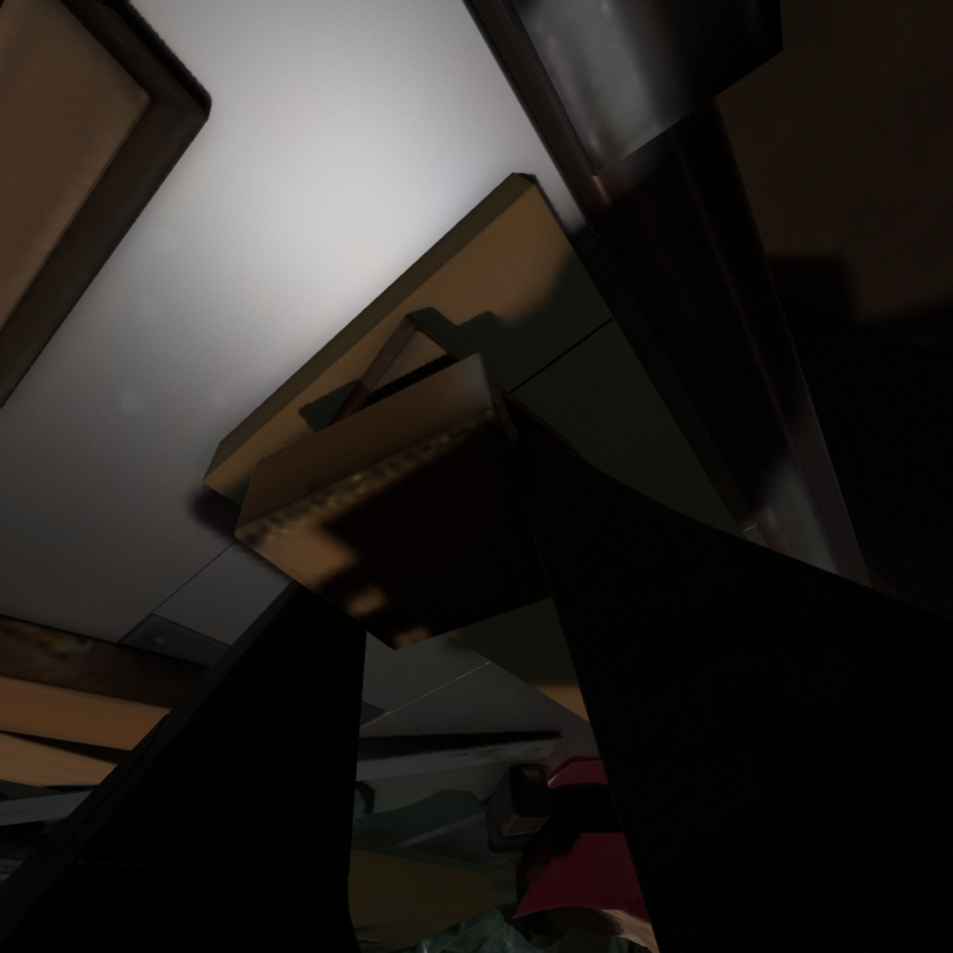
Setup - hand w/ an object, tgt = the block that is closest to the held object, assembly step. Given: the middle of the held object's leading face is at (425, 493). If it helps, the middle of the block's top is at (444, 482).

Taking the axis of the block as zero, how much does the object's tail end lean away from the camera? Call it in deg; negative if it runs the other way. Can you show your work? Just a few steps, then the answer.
If it were straight, the object would be seen about 38° from end-on
It's seen about 40° from end-on
Its tail end leans 40 - 38 = 2° farther from the camera, so its leading end points closer to the camera
Answer: 2

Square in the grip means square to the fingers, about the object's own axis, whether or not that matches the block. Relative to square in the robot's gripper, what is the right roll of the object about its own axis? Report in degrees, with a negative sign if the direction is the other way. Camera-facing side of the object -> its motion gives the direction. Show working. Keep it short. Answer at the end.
Across its leading end, its midline runs from (330, 532) to (529, 450)
Square in the fingers, that would run from (342, 542) to (521, 436)
So it's rolled about 10° right
Answer: 10

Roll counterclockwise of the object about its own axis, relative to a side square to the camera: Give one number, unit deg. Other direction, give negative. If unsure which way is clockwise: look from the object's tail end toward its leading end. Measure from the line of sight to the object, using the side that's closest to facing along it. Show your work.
Across its leading end, its midline runs from (330, 532) to (529, 450)
Square to the camera, that would run from (309, 495) to (534, 491)
So it's rolled about 27° counterclockwise
Answer: 27

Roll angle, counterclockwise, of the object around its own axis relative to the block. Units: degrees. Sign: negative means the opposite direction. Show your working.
Across its leading end, its midline runs from (330, 532) to (529, 450)
Matched to the block, that would run from (365, 555) to (500, 415)
So it's rolled about 26° clockwise
Answer: -26

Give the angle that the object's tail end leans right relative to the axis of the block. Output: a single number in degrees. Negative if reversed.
1
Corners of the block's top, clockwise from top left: (418, 329), (593, 465), (460, 580), (291, 498)
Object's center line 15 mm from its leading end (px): (426, 546)
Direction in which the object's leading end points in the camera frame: [-0.11, -0.61, 0.78]
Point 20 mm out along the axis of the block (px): (446, 549)
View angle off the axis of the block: 37 degrees
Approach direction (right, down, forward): [-0.08, -0.59, 0.80]
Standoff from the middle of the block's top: 3.9 mm
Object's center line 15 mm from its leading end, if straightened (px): (423, 545)
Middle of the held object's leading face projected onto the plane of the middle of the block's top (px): (425, 482)
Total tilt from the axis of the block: 2 degrees
